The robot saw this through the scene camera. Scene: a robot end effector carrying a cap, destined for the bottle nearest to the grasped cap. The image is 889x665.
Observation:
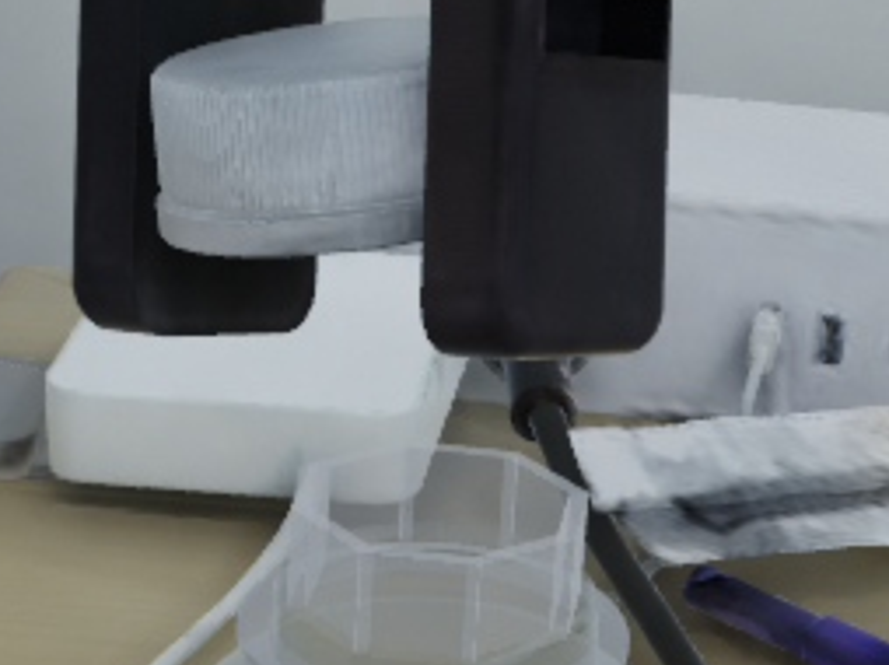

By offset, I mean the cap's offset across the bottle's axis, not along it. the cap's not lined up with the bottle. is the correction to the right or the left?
to the right
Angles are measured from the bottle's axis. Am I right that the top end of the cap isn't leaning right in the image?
Yes
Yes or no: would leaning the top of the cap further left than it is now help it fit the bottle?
no
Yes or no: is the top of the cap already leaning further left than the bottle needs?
yes
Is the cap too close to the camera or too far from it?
Too close
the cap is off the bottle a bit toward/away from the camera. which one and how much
toward, 4.4 mm
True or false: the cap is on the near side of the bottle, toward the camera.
True
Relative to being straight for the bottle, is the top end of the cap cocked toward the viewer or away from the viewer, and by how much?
Away from the viewer, 7°
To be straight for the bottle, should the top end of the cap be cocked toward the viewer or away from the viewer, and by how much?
Toward the viewer, 7°
